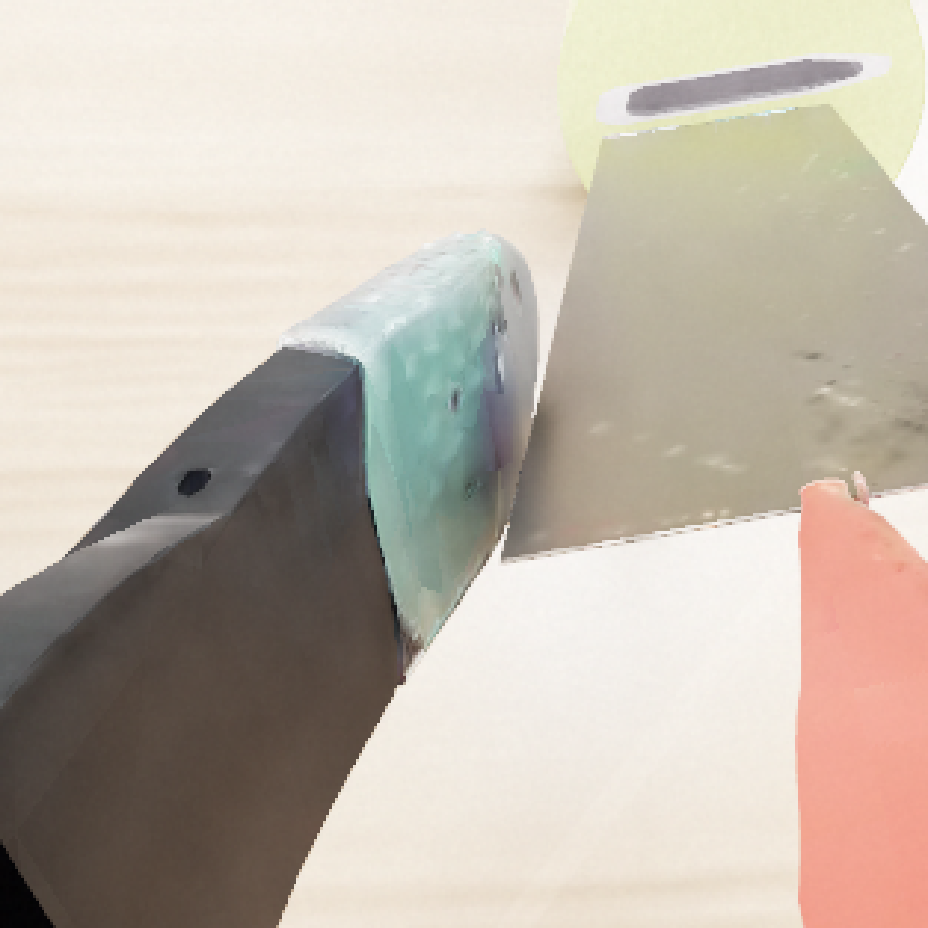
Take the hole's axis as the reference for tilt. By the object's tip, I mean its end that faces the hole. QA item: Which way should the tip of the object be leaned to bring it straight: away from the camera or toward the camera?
The tip should be leaned 7.9° toward the camera.

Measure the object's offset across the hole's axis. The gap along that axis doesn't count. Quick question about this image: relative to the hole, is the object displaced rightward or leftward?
It's displaced leftward.

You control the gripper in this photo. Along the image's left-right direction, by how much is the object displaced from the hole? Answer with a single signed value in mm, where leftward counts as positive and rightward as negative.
+7.5 mm
